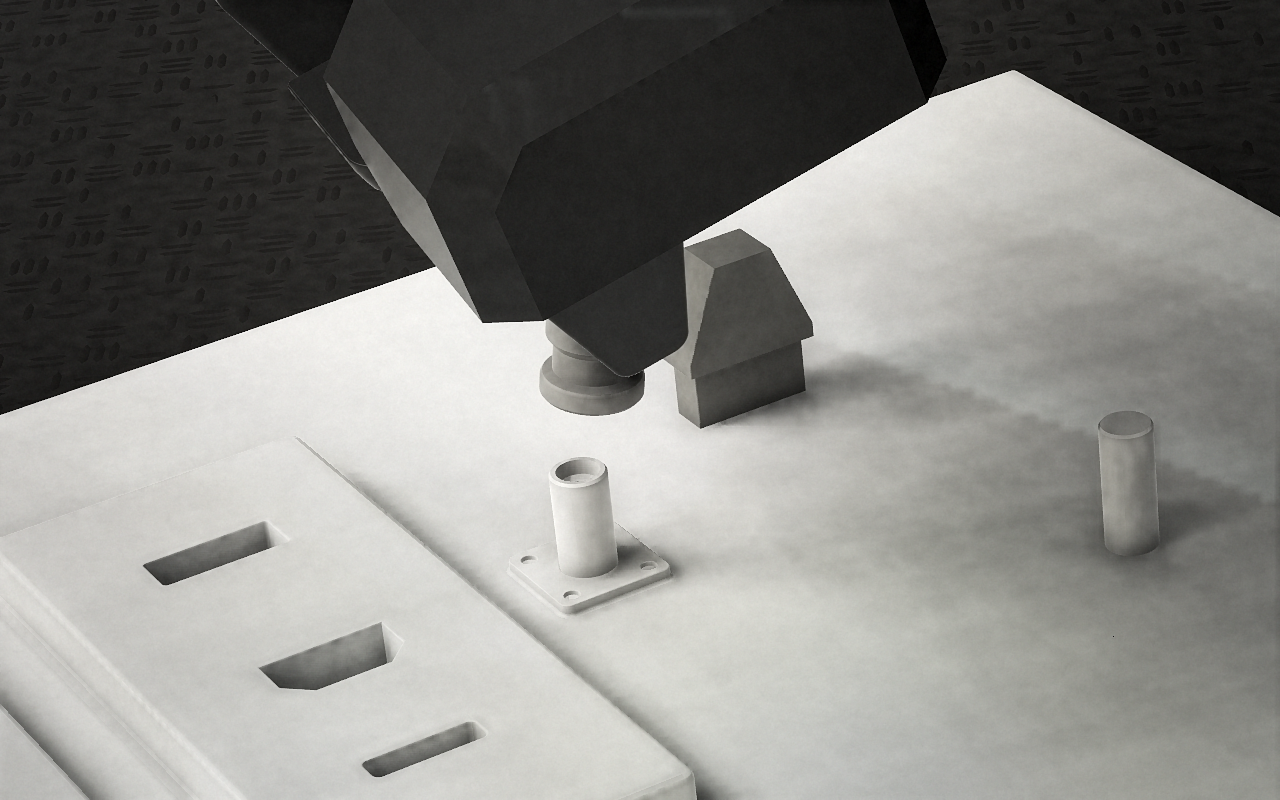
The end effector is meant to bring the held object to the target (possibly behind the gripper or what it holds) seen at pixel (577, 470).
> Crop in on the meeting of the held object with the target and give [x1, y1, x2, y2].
[510, 350, 720, 560]
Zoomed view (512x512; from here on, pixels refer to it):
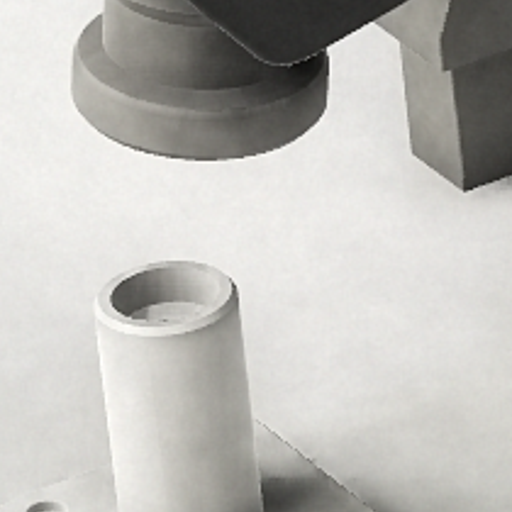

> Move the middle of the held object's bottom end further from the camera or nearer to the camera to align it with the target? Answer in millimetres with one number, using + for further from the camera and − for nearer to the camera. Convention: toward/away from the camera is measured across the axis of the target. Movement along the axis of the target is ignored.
-1.1

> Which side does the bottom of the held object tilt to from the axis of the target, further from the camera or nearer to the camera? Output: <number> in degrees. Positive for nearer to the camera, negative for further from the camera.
-1
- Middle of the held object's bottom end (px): (198, 101)
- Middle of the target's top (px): (164, 293)
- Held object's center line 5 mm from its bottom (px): (202, 24)
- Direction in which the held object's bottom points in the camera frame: [-0.04, 0.87, 0.48]
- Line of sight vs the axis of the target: 61°
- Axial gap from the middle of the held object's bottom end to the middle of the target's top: 11.4 mm
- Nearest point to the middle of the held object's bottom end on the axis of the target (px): (143, 117)
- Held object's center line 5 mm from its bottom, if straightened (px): (189, 23)
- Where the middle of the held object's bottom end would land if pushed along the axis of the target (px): (219, 277)
